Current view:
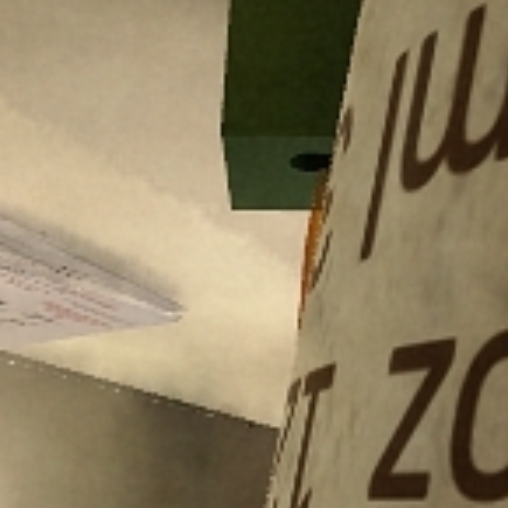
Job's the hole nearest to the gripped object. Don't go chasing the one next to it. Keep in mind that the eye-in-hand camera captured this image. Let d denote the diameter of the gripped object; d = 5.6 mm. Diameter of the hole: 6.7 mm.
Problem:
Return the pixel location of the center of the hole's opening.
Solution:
x=313, y=162
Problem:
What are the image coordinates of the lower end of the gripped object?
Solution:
x=331, y=170
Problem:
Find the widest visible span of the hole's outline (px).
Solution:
50 px
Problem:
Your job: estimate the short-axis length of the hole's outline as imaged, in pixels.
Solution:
19 px
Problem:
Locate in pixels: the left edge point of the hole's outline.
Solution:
x=288, y=162
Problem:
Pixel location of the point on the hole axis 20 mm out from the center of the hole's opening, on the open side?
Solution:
x=299, y=317
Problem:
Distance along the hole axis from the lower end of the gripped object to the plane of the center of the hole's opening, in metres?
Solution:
0.0016 m
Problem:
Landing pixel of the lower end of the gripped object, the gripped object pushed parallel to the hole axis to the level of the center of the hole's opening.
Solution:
x=333, y=157
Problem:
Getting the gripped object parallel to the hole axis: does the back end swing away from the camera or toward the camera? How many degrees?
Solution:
toward, 6 deg
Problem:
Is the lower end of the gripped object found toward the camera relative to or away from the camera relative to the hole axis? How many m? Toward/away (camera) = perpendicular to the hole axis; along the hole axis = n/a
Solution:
toward, 0.0018 m
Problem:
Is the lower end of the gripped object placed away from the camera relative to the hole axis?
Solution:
no
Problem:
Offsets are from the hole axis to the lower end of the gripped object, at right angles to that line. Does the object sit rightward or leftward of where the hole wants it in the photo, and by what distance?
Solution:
Rightward, 2.5 mm
